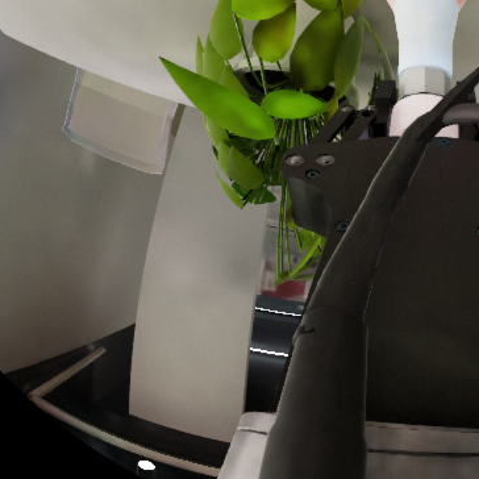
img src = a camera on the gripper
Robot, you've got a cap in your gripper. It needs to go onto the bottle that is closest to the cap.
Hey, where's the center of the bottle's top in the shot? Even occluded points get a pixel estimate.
(424, 102)

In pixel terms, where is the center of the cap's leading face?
(424, 115)

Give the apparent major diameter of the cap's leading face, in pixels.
66 px

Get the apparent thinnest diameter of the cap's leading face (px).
39 px

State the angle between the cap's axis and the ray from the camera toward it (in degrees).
53°

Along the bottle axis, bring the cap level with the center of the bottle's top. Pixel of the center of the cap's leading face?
(425, 101)

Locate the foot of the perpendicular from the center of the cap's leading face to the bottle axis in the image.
(424, 116)

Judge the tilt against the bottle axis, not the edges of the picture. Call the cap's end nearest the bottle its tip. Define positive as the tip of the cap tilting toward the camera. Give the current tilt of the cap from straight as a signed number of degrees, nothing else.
-15

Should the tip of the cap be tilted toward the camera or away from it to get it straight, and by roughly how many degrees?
Toward the camera, 15°

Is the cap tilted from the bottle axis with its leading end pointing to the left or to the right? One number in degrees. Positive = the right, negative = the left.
1
